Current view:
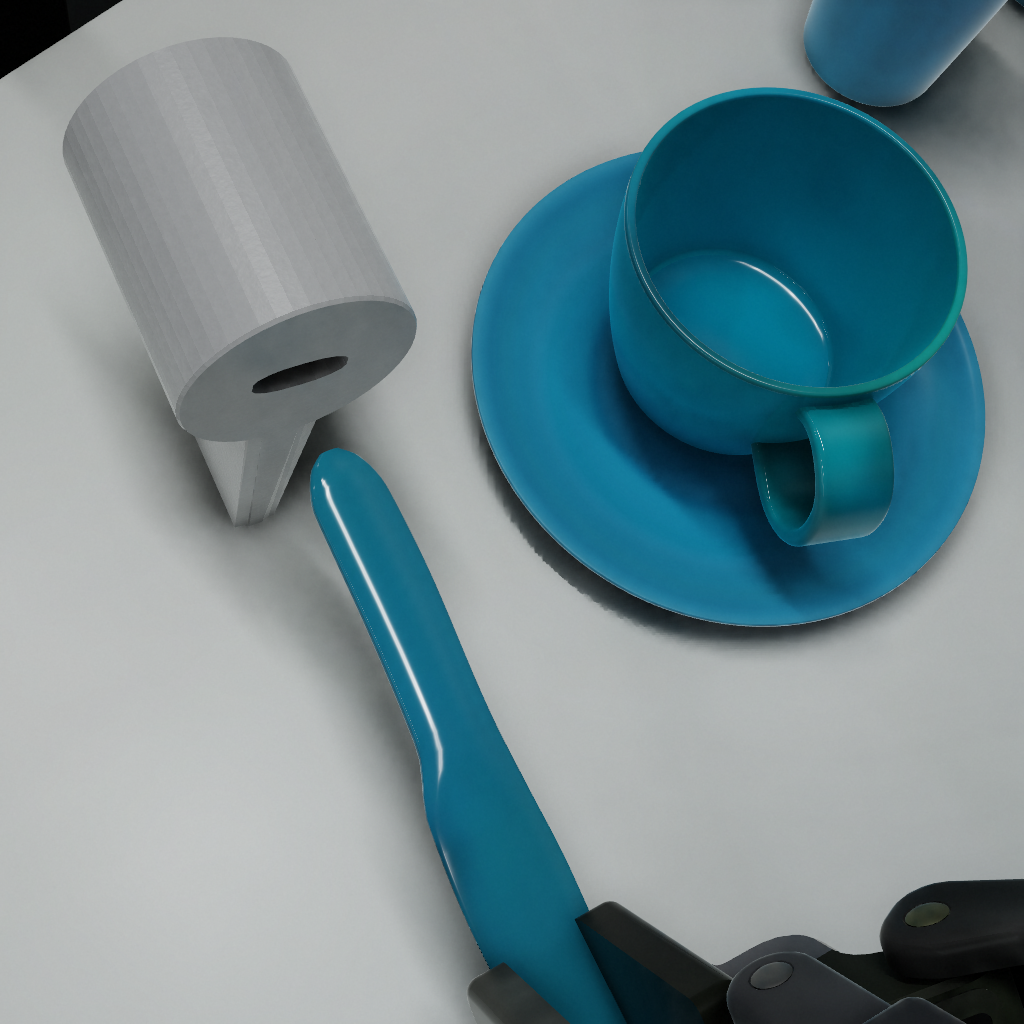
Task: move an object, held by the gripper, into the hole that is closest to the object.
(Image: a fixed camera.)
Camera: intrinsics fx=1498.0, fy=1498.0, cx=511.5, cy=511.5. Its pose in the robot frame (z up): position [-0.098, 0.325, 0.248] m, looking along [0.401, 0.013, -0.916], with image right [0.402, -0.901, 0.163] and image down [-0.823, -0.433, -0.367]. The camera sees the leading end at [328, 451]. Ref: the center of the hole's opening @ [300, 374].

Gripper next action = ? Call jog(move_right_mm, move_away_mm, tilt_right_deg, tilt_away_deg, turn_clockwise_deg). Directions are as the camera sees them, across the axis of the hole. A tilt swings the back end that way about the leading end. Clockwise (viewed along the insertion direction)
jog(1.0, -5.3, 1, -8, 0)

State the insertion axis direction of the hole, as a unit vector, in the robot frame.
[0.64, 0.76, 0.00]

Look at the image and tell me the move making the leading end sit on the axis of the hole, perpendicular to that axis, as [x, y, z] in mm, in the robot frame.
[-0.1, 0.1, 5.4]

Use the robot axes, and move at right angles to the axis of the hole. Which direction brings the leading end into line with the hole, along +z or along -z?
+z

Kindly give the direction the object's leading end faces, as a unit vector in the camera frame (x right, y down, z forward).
[-0.42, -0.90, 0.14]

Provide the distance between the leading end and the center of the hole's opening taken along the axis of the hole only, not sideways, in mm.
11

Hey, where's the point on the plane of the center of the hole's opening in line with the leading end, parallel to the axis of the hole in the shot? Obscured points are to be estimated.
[300, 390]
